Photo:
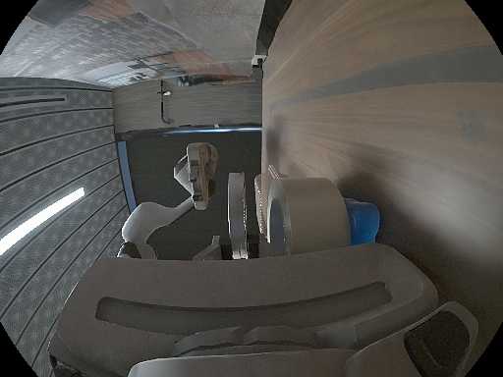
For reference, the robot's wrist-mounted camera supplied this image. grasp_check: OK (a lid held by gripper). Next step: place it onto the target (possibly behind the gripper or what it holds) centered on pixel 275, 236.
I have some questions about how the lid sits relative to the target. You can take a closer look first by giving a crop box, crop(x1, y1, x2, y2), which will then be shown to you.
crop(170, 80, 430, 340)
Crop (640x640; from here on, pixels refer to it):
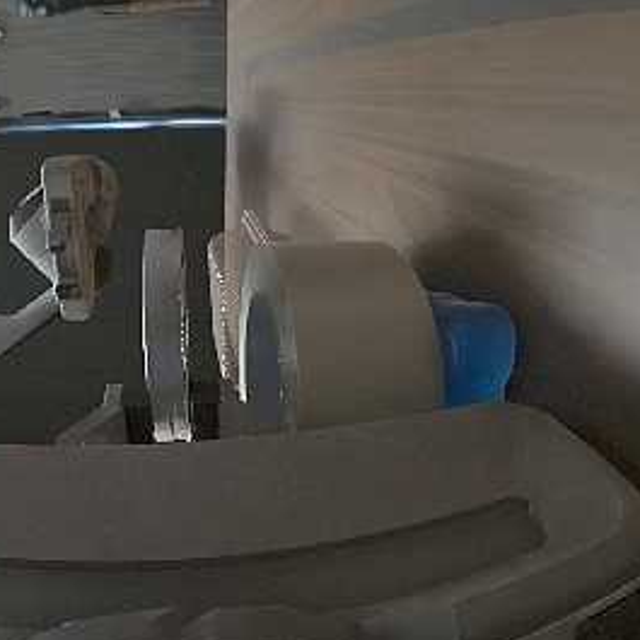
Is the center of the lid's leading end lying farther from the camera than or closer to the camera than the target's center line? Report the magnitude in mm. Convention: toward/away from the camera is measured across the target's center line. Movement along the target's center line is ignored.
Hard to tell from this view: somewhere between 9 mm closer and 13 mm farther. A closer look or another angle would help.
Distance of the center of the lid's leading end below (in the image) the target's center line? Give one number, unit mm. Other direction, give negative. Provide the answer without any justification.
-22
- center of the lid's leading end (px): (185, 334)
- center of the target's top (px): (259, 387)
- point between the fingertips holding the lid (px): (171, 398)
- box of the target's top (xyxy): [238, 241, 296, 531]
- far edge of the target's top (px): (239, 381)
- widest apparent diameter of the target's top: 291 px
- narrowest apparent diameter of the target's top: 56 px
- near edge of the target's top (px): (296, 396)
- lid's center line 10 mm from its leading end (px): (160, 335)
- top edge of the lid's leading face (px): (180, 229)
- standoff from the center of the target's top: 29 mm
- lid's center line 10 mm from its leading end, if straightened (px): (160, 335)
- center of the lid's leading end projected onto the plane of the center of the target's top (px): (256, 331)
